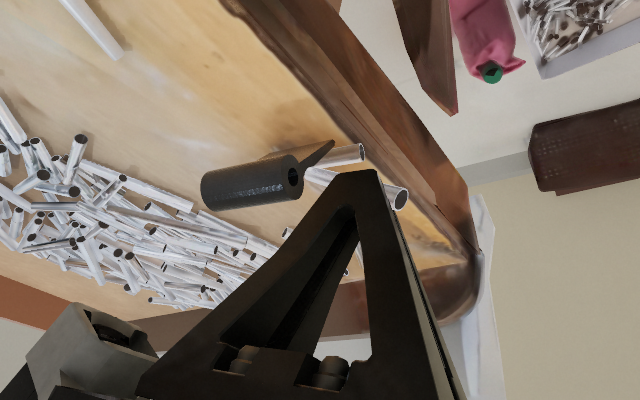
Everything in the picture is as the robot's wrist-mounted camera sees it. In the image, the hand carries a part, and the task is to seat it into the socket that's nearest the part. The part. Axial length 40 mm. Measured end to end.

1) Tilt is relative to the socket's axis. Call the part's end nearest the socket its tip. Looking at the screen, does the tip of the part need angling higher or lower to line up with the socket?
Lower
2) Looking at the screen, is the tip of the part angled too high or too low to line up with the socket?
Too high
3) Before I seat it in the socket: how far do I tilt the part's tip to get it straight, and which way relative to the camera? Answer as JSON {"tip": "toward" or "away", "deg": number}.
{"tip": "toward", "deg": 21.3}
